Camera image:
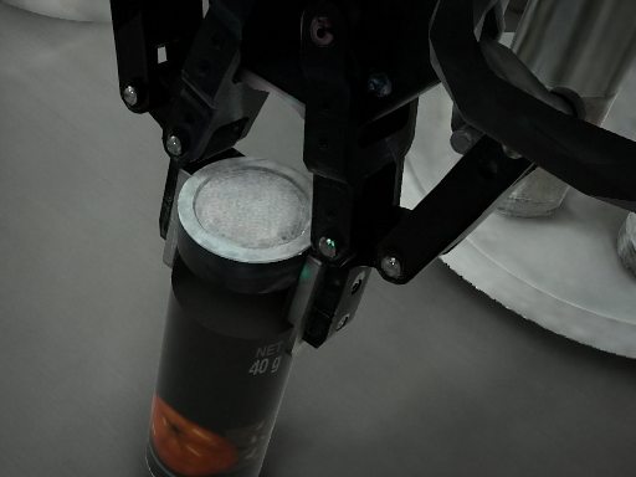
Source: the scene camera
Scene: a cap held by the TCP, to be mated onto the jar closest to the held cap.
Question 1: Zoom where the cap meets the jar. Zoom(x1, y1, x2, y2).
zoom(80, 120, 320, 360)
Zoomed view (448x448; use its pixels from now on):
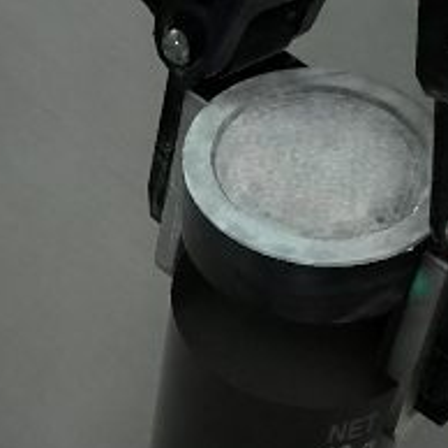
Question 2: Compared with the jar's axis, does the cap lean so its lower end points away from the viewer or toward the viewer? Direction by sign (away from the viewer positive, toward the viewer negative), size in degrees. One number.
1
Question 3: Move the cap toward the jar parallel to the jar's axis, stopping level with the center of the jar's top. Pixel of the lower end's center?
[304, 272]
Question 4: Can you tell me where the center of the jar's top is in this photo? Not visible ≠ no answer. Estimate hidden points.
[304, 302]
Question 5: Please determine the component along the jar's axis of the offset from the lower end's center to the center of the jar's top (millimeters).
11.3
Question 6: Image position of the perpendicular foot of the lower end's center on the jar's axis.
[315, 251]
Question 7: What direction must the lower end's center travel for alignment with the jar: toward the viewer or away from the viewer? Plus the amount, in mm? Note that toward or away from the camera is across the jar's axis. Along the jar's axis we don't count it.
6.1 mm toward
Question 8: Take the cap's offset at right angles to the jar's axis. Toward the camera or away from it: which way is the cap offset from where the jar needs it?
Away
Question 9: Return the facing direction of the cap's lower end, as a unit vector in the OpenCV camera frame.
[-0.12, 0.70, 0.71]
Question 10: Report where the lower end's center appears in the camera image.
[316, 221]
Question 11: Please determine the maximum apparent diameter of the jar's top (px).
266
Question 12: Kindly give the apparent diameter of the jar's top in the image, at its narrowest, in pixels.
196
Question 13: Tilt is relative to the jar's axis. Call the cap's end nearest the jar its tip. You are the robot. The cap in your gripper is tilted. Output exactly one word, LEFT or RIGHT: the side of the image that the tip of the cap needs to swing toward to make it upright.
LEFT
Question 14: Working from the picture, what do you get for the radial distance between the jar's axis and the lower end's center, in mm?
6.2
